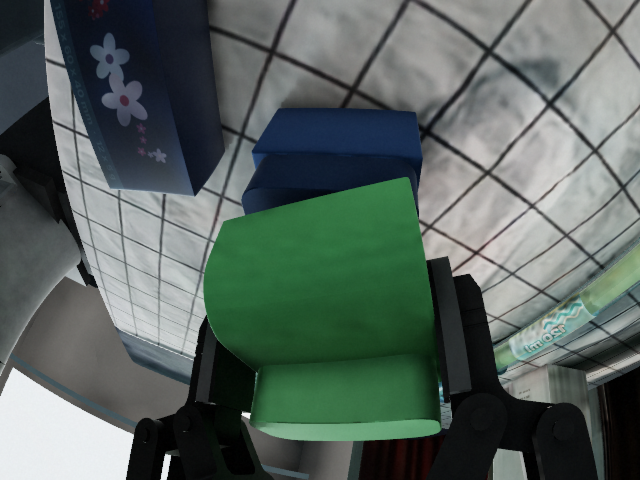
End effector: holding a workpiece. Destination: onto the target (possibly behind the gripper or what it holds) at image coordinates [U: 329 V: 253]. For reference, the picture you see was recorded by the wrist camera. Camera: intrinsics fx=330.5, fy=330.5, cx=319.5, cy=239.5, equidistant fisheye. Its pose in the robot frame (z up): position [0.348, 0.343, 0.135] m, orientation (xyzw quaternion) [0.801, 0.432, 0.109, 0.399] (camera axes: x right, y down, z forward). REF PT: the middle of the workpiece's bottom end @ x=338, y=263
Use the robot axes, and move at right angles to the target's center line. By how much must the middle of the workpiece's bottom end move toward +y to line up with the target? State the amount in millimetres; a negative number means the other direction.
-3
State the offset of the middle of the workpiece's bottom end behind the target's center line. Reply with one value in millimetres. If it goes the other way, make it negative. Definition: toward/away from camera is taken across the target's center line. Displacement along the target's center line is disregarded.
0
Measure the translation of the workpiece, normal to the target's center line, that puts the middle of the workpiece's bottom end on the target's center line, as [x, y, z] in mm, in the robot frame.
[-2.8, -2.6, 0.0]
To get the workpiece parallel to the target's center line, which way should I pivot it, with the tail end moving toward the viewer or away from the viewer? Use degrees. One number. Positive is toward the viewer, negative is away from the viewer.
-3
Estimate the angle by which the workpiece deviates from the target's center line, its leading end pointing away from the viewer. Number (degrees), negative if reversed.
3
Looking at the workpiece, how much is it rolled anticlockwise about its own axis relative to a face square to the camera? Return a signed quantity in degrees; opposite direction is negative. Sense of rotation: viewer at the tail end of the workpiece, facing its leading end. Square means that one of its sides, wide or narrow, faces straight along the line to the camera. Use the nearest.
20
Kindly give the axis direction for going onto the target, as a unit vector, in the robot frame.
[0.00, 0.00, -1.00]
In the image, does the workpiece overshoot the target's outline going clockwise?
No.
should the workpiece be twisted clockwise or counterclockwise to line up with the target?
clockwise
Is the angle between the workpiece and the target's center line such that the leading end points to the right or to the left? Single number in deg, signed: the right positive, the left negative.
-5
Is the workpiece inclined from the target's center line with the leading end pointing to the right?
No
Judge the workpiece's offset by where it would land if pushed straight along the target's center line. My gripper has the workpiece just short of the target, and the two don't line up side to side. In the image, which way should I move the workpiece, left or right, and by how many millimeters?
Left, 4 mm
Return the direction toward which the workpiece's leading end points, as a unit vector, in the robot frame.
[-0.02, -0.10, -1.00]
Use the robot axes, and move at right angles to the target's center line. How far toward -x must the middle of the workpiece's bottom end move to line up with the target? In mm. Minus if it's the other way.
3
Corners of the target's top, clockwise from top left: x=234, y=185, x=423, y=196, x=401, y=303, x=268, y=289
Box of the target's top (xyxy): [234, 185, 423, 303]
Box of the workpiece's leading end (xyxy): [222, 175, 432, 317]
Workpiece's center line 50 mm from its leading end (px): x=329, y=398
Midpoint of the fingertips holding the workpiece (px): x=329, y=296
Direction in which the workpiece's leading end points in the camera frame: [0.08, -0.71, 0.70]
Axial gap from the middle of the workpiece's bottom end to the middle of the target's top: 4 mm
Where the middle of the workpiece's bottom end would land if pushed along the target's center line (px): x=339, y=255
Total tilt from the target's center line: 6 degrees
